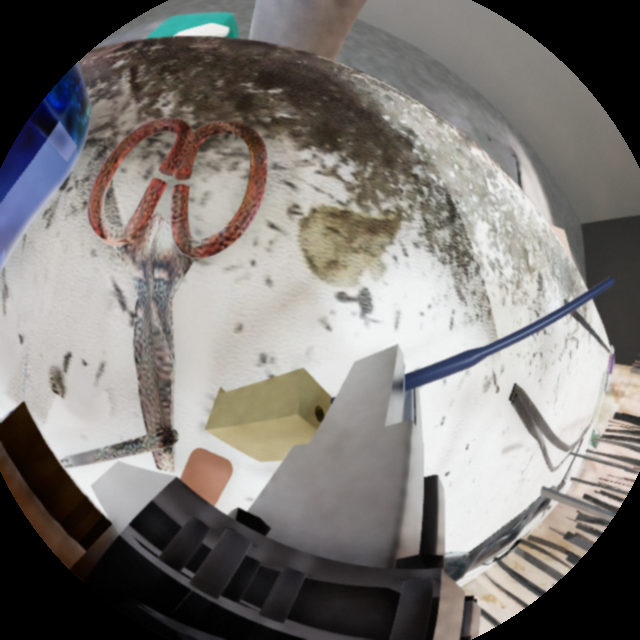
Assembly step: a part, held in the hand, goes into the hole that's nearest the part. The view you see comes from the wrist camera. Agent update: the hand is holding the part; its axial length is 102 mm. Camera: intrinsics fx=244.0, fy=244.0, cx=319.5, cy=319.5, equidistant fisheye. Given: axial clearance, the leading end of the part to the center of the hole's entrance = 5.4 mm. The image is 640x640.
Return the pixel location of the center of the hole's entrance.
(319, 414)
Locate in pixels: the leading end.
(334, 404)
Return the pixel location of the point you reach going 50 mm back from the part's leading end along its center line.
(482, 352)
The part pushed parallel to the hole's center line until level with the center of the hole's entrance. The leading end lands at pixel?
(321, 407)
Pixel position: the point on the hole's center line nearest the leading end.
(333, 410)
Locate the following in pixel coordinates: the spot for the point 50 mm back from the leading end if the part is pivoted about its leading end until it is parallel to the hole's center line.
(480, 354)
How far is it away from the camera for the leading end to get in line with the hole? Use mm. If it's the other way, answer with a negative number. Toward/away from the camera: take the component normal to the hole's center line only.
-2.2
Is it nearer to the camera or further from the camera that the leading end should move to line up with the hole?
nearer
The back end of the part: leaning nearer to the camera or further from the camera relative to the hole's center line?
nearer
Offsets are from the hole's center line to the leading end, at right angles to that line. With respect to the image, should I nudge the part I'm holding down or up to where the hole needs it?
down
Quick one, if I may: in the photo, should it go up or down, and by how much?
Down, 2.1 mm
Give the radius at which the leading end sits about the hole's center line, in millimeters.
3.0 mm
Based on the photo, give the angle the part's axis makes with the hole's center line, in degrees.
7°
